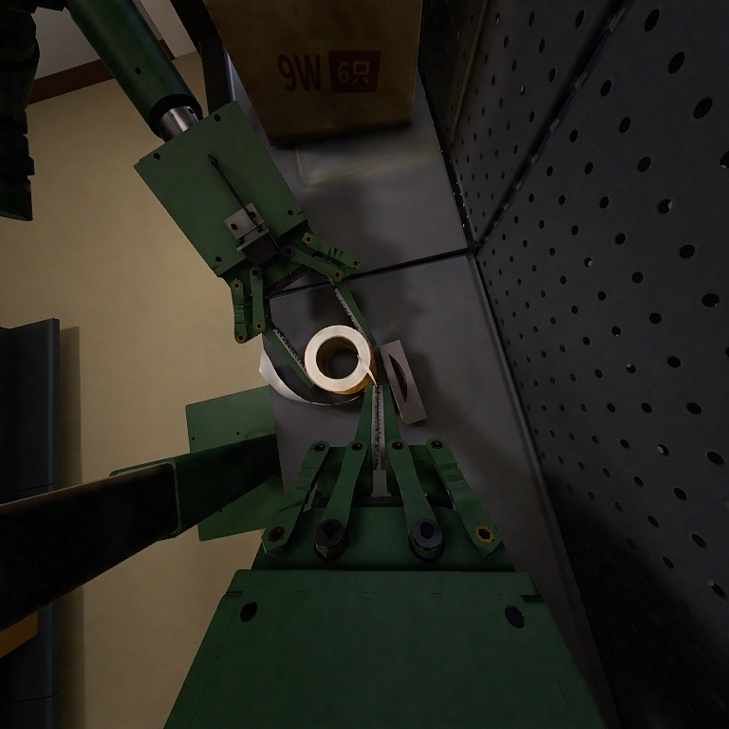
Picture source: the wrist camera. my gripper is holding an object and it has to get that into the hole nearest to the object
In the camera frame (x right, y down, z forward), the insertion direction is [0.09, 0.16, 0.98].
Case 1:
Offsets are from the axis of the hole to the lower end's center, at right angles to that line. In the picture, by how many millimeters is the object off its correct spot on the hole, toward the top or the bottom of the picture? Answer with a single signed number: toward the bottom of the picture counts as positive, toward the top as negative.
+15.8 mm
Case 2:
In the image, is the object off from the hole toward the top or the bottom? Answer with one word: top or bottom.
bottom
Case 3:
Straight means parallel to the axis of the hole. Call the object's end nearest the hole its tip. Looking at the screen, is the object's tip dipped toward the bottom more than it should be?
Yes
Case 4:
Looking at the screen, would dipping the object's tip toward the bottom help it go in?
No
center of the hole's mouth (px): (400, 376)
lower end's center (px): (374, 391)
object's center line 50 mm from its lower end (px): (371, 384)
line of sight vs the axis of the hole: 7°
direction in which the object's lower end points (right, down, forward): [0.08, 0.20, 0.98]
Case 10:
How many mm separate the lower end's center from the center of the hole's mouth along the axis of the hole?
Hard to tell when looking along the axis: probably 4 to 32 mm. A side view would settle it.
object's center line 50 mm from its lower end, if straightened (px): (370, 387)
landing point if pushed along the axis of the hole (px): (375, 392)
